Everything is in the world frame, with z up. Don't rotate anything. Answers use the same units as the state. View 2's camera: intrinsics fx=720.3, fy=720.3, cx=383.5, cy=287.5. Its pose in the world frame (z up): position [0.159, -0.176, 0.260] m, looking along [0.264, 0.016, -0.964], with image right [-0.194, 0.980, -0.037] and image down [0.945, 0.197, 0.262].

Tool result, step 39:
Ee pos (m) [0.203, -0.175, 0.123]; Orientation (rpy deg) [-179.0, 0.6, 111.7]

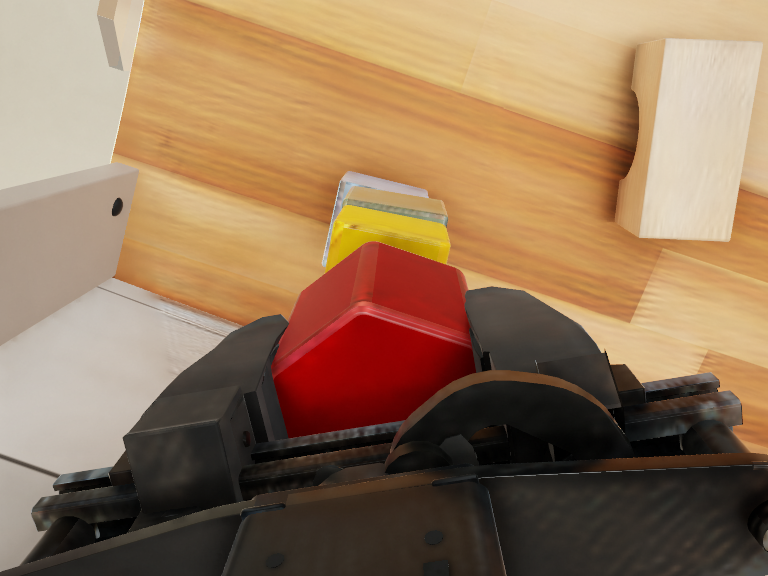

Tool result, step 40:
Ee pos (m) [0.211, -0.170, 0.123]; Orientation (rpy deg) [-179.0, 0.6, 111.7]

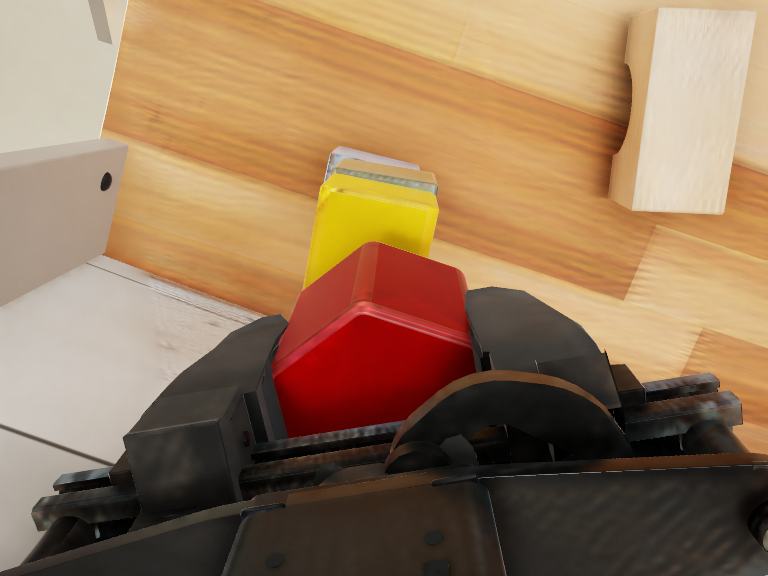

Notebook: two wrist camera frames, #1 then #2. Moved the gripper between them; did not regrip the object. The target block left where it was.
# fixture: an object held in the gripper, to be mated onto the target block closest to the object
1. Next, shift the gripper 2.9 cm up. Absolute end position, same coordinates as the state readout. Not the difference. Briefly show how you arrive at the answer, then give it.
Now at [0.211, -0.170, 0.123]
Move by [0.000, 0.000, 0.029]
x: 0.211 + 0.000 = 0.211
y: -0.170 + 0.000 = -0.170
z: 0.123 + 0.029 = 0.152
Answer: [0.211, -0.170, 0.152]
